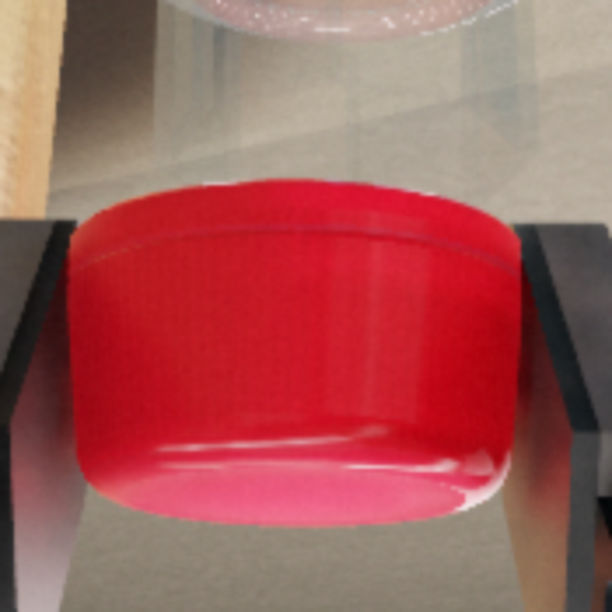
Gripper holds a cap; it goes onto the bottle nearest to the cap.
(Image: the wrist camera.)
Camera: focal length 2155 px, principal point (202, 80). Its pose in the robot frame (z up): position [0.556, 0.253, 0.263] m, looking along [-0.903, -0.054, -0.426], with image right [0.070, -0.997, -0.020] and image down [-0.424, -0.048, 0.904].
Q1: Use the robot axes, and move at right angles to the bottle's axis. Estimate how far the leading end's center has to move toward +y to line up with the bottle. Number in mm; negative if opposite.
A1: -2.7

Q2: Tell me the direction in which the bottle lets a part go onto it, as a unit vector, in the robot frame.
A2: [0.00, 0.00, -1.00]

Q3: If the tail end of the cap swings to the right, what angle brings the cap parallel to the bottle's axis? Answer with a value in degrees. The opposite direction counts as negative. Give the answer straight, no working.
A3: 0.2

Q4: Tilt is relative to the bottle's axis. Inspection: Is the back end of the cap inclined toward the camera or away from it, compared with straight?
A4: The back end is inclined 4.9° away from the camera.

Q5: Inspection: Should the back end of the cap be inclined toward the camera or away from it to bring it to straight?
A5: The back end should be inclined 4.9° toward the camera.

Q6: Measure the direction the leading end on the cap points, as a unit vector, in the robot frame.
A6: [0.08, 0.01, -1.00]

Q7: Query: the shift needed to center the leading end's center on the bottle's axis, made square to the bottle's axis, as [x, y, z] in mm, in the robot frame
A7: [7.3, -2.7, 0.0]

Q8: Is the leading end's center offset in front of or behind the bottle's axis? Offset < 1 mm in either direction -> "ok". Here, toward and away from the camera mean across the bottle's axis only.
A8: Behind

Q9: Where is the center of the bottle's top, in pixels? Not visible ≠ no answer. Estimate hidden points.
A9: (344, 158)

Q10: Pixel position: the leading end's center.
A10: (294, 245)

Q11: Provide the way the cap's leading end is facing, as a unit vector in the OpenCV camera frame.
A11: [0.02, -0.94, 0.35]

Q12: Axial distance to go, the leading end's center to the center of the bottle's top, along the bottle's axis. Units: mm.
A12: 3.7 mm

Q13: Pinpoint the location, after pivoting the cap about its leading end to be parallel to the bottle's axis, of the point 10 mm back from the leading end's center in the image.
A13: (293, 381)

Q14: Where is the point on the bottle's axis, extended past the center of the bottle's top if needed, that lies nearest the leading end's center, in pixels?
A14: (345, 209)

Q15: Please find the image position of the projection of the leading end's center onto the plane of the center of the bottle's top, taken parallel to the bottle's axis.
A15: (294, 196)
